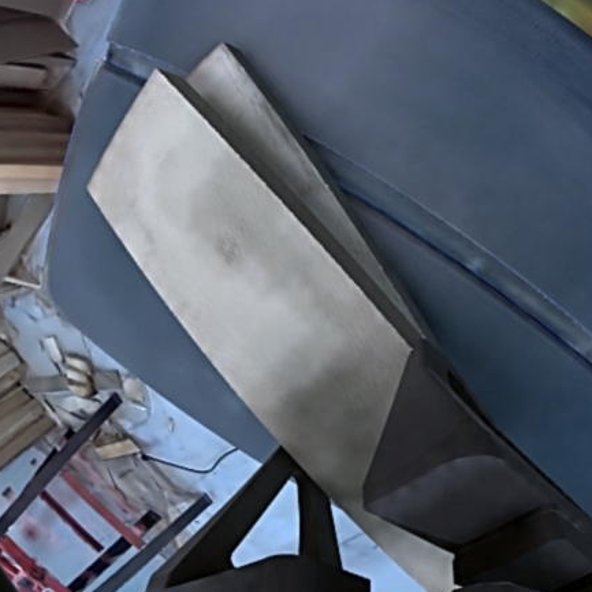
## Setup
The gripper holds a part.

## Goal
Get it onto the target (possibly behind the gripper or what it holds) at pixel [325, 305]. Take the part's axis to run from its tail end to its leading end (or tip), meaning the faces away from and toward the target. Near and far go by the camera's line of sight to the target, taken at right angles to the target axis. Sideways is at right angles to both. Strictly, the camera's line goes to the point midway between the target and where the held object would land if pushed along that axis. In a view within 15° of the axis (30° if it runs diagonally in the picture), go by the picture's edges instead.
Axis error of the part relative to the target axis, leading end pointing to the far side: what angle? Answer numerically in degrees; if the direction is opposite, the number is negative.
4

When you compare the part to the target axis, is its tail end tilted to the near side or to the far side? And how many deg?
near side, 4°

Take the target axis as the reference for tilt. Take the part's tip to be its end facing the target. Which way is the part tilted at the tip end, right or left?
Right

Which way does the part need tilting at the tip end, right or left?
Left

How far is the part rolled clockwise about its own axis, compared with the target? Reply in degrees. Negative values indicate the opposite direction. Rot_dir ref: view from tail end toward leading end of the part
-12

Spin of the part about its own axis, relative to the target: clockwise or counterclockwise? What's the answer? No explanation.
counterclockwise

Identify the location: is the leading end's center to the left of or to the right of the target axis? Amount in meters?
right, 0.0101 m

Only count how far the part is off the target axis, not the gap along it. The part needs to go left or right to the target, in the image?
Left
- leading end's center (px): (327, 354)
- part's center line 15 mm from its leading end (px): (311, 369)
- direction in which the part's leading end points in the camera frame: [0.36, -0.22, 0.91]
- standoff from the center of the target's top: 0.0368 m
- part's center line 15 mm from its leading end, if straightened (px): (316, 375)
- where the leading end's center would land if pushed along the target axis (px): (346, 313)
